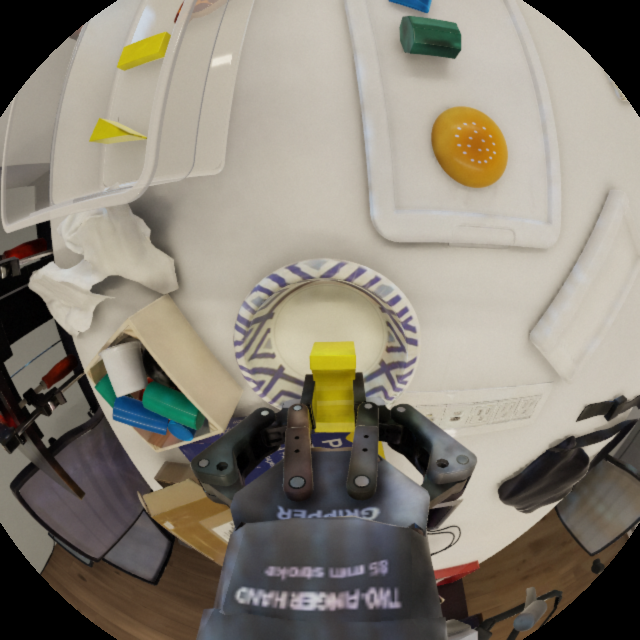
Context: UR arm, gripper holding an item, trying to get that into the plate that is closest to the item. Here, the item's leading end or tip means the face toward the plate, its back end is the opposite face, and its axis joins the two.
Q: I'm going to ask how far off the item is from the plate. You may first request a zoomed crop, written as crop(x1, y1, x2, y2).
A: crop(180, 190, 500, 510)
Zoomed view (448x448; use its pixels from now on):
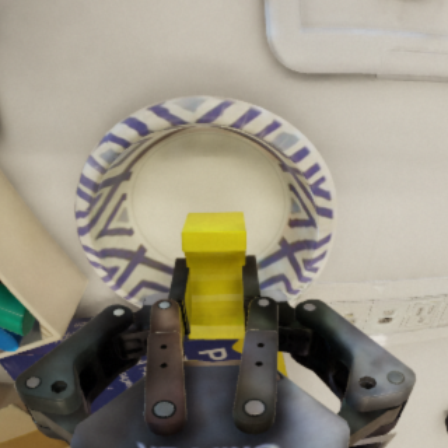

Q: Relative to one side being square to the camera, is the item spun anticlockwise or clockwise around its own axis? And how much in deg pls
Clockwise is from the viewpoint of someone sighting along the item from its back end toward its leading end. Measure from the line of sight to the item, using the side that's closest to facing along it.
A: 5 degrees anticlockwise

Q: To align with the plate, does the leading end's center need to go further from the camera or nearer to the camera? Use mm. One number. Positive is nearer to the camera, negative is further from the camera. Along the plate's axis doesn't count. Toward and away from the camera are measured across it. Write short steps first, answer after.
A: Leading end at (217, 263), plate at (204, 237)
Gap along the axis ≈ 10.5 mm
Pushed straight in, it lands at (217, 252)
Its miss has a component of 15.1 px further from the camera
Scale that way ≈ 1.48 px/mm
Offset = 15.1 / 1.48 = 10.2 mm
Answer: 10.2

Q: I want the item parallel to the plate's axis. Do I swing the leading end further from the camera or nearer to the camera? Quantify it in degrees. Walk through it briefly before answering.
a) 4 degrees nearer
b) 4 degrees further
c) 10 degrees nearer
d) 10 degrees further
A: Leading end at (217, 263)
20 mm back along its center line: (216, 281)
If it were straight, that would be at (216, 287)
The difference has a component of 5.5 px nearer to the camera
At about 1.54 px/mm, that's 5.5 / 1.54 = 3.6 mm
Its back end leans asin(3.6 / 20) = 10° that way, so its leading end points further from the camera
Answer: c

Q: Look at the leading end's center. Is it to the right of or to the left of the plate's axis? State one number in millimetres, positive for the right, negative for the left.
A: 7.7

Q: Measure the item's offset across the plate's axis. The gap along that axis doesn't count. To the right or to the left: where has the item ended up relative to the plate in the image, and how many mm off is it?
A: To the right, 7.7 mm

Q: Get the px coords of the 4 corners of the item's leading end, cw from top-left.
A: (187, 212), (243, 211), (243, 309), (193, 309)

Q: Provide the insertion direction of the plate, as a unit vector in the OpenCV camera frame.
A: [0.06, -0.40, 0.91]

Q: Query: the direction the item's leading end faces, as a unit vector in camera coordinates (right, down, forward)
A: [0.08, -0.23, 0.97]

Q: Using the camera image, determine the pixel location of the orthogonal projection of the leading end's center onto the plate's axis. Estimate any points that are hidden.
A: (203, 247)
